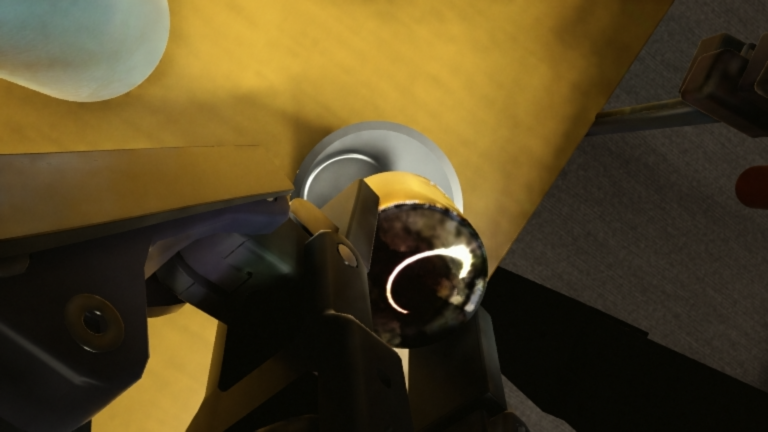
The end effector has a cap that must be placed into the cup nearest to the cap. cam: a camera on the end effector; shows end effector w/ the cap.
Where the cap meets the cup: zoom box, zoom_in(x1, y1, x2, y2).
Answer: zoom_in(190, 20, 560, 390)
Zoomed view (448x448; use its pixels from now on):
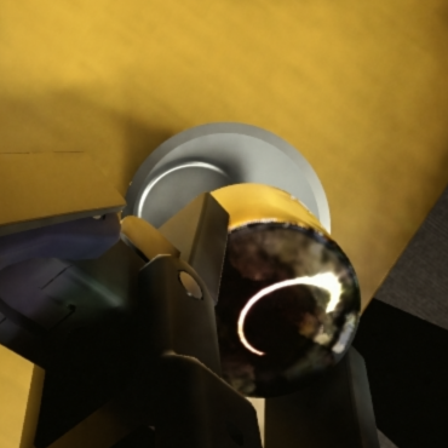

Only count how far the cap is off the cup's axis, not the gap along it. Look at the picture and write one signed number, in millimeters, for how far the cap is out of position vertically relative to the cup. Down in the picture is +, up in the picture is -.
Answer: +6 mm

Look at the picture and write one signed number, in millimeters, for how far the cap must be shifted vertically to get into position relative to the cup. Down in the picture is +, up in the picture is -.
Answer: -6 mm

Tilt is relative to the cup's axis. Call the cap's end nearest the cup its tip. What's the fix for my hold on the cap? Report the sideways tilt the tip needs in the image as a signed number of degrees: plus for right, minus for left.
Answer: -2°

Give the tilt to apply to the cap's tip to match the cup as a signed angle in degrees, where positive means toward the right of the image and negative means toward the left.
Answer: -2°

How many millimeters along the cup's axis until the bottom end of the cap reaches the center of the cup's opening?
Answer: Hard to tell from nearly end-on: probably 24 to 45 mm. A look from the side would help.

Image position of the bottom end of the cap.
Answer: (246, 262)

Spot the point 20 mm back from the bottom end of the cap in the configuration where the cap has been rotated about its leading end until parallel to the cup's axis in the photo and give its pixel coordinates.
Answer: (263, 271)

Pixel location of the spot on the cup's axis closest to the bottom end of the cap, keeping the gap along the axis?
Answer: (250, 235)

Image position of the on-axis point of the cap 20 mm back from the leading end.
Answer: (259, 296)

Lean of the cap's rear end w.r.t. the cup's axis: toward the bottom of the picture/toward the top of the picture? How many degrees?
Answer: 15 deg down

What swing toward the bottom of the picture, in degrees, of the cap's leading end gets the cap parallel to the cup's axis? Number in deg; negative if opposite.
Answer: 15

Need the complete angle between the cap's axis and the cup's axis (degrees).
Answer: 16

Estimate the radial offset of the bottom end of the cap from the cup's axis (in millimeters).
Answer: 6
